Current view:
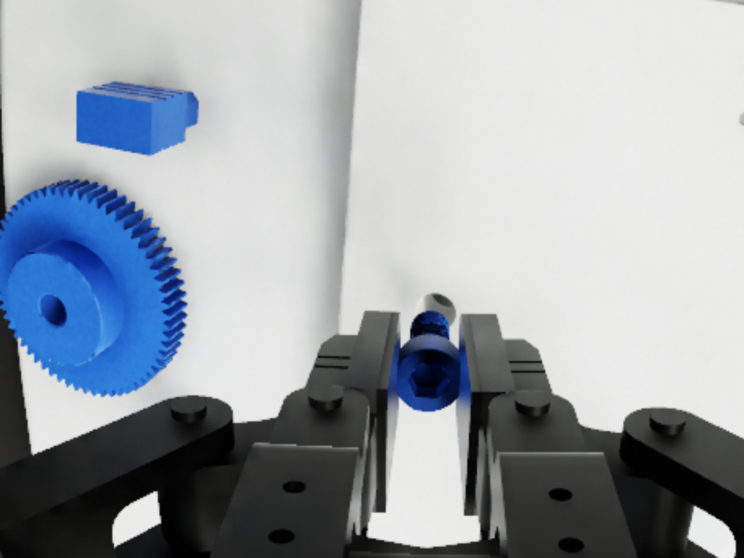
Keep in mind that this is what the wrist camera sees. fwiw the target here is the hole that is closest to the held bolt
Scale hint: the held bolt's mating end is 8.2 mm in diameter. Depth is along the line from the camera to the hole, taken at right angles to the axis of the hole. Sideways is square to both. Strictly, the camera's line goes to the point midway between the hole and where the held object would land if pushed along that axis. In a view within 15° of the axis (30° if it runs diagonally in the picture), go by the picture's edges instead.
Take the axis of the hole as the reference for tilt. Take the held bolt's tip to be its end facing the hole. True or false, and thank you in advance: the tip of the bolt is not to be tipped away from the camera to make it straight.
True
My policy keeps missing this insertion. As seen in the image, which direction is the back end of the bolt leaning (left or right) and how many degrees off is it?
Right, 9.4 degrees
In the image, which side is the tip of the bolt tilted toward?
Left
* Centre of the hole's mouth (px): (435, 312)
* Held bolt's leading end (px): (429, 328)
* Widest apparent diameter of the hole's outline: 40 px
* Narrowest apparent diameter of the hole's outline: 35 px
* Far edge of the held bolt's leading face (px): (421, 344)
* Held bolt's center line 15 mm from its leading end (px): (429, 354)
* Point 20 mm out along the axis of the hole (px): (412, 350)
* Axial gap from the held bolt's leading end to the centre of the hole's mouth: 9 mm
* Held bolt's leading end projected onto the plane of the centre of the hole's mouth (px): (438, 312)
